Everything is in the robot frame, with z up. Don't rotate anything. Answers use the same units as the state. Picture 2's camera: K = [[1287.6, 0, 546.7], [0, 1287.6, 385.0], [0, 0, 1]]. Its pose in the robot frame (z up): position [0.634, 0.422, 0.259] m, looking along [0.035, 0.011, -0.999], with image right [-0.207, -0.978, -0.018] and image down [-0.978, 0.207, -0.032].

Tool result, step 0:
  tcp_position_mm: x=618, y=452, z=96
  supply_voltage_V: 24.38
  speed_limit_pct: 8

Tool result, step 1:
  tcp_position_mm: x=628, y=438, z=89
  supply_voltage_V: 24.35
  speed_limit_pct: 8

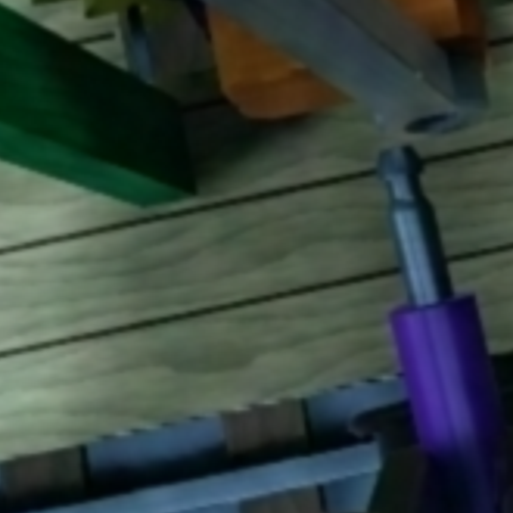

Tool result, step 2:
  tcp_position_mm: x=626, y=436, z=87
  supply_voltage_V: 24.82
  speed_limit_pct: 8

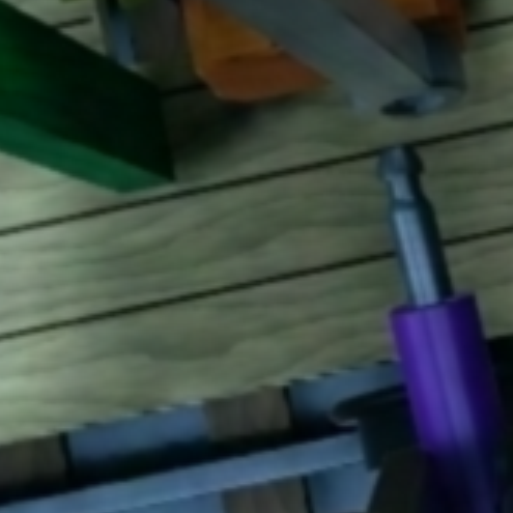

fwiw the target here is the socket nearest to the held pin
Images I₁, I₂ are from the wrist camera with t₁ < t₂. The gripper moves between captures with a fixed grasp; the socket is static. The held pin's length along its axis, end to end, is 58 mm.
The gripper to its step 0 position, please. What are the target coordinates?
x=618, y=452, z=96
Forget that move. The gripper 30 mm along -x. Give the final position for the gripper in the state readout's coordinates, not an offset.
x=596, y=436, z=87
